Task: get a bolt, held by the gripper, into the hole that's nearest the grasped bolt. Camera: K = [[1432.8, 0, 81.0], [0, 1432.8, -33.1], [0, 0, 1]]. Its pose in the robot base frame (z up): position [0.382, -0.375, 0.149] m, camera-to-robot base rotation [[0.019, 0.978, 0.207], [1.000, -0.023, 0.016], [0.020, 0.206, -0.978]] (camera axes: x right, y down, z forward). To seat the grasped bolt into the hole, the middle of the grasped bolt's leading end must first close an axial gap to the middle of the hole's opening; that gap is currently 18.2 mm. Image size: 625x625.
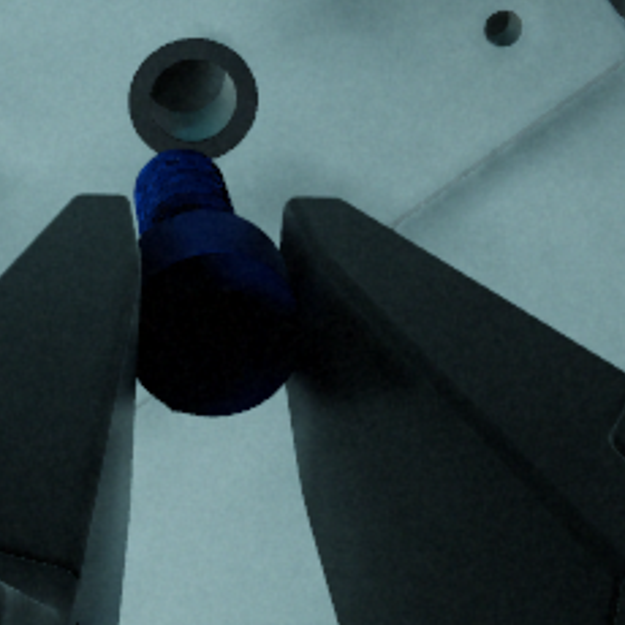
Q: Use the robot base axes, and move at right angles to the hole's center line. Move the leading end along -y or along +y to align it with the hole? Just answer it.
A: +y
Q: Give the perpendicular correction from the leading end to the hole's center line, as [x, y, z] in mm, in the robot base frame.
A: [-2.4, 3.1, 0.0]
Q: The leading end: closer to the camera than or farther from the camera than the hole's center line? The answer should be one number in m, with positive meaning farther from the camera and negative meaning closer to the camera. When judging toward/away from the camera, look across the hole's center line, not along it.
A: 0.002
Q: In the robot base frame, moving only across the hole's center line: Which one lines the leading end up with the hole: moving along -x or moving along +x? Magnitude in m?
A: -x, 0.002 m
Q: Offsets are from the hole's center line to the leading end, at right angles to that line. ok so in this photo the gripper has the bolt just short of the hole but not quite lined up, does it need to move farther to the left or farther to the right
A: farther to the right
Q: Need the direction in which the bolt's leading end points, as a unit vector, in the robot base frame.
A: [0.00, 0.00, -1.00]
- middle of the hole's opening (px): (193, 101)
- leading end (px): (178, 189)
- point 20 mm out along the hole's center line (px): (215, 169)
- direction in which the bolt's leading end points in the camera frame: [-0.02, -0.21, 0.98]
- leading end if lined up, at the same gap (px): (213, 162)
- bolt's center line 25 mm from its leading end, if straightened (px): (209, 314)
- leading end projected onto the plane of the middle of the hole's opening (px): (163, 124)
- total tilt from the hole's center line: 0 degrees
